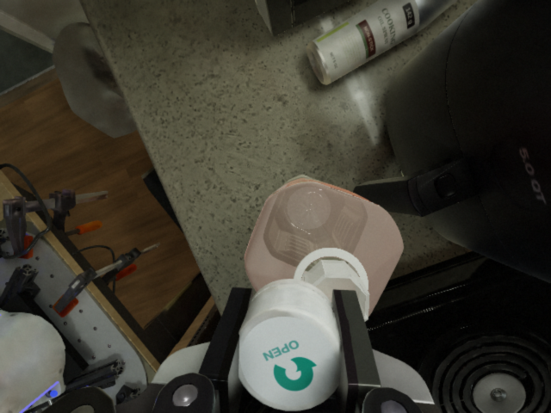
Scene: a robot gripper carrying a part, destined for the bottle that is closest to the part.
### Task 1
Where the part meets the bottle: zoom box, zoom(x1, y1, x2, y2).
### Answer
zoom(140, 133, 420, 413)
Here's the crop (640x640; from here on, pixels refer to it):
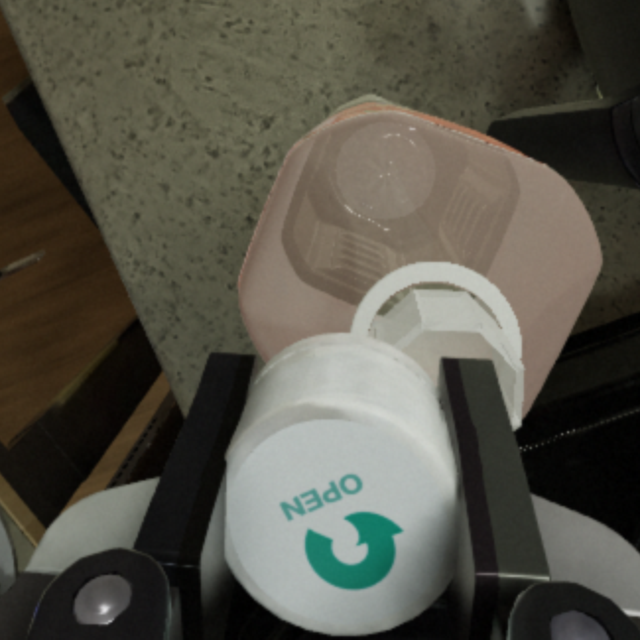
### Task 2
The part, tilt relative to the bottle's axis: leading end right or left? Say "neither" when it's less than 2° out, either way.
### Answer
neither
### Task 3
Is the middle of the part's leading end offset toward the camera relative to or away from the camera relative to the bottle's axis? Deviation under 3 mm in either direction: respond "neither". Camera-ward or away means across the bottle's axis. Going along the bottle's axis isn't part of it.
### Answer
neither
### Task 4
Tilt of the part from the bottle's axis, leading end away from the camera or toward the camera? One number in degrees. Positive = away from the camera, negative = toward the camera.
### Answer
1.0
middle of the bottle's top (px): (449, 392)
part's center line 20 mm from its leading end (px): (341, 514)
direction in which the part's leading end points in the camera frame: [0.07, -0.10, 0.99]
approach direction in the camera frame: [0.08, -0.12, 0.99]
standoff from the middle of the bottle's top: 9.5 mm
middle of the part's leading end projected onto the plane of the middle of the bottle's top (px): (346, 402)
